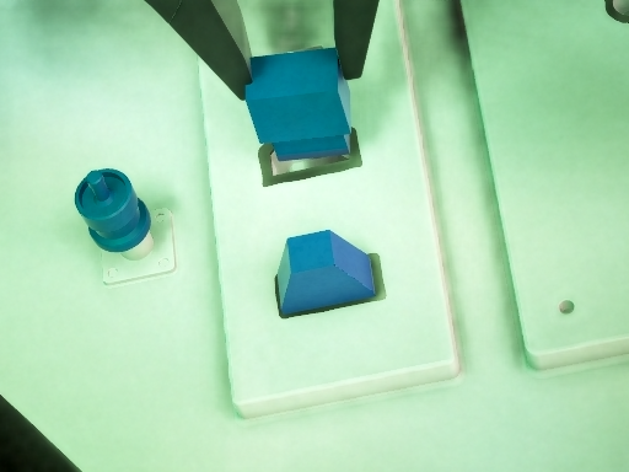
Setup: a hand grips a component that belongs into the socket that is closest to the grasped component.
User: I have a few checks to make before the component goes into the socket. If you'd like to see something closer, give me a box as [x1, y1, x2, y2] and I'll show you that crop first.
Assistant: [230, 50, 380, 200]
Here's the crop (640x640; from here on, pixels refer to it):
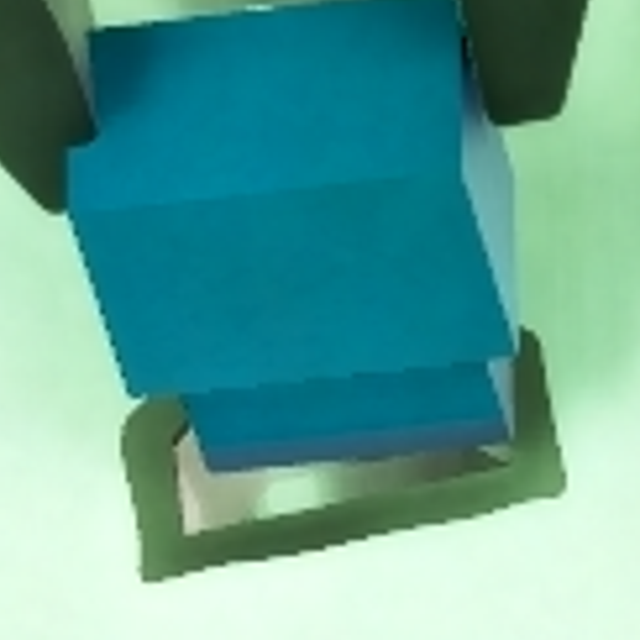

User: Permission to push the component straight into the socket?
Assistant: No. Swing the component's top 3 degrees to the near side, pivoting on its bottom. Shift the component 1.6 mm left and 0.7 mm to the far side. Then slide it straight in.
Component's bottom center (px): [360, 400]
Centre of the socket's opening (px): [337, 425]
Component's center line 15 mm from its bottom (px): [306, 233]
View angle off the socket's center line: 35 degrees
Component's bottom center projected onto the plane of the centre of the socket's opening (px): [369, 424]
